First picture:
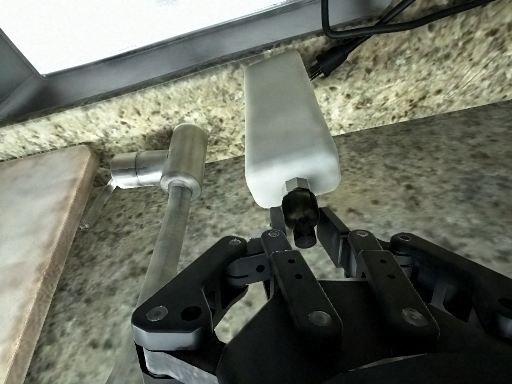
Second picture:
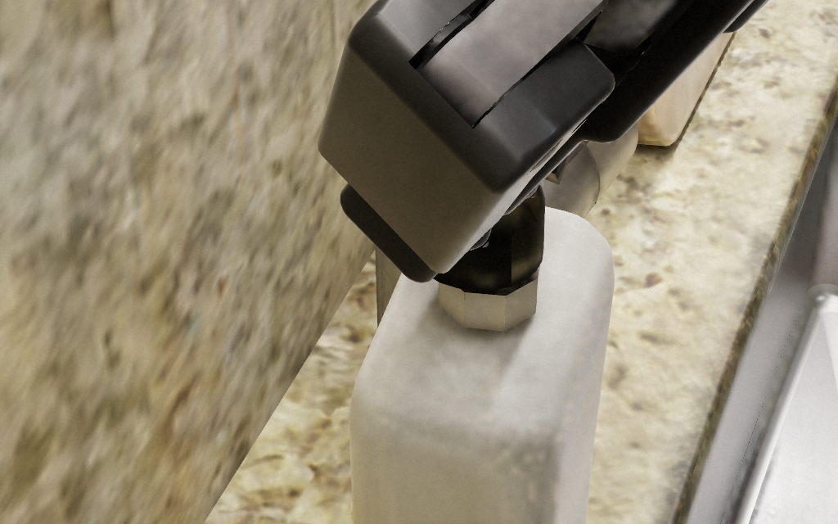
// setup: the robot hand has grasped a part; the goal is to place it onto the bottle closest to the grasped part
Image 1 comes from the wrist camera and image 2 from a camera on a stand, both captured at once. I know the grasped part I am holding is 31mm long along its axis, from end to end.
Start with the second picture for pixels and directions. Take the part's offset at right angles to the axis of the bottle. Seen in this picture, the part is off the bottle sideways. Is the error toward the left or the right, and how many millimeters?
Toward the left, 3 mm
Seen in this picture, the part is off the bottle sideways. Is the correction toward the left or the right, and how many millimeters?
Toward the right, 3 mm
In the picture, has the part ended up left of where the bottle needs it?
Yes
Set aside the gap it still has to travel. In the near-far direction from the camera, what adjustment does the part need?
Move it nearer the camera.
